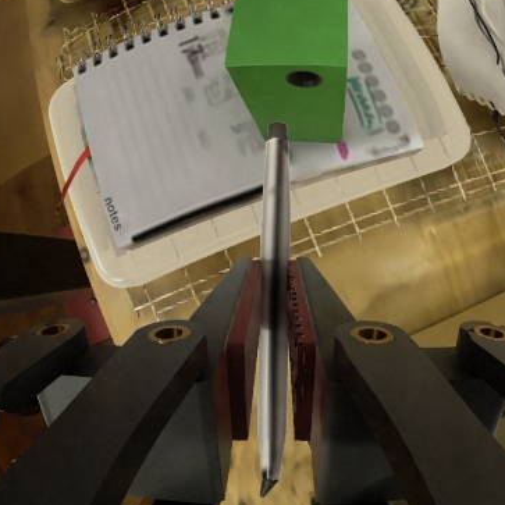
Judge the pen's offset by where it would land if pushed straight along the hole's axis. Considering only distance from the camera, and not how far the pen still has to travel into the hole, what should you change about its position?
Move it farther from the camera

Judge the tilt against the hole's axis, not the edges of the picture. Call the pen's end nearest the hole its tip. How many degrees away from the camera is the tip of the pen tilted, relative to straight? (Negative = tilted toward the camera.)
4°

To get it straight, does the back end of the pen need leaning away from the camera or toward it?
Away from the camera

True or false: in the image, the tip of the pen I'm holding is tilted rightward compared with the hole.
False

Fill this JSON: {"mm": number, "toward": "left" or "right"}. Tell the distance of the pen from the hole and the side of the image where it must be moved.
{"mm": 8.8, "toward": "right"}

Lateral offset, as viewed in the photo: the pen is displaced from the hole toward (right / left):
Left

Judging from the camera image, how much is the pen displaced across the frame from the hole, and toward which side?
8.8 mm toward the left
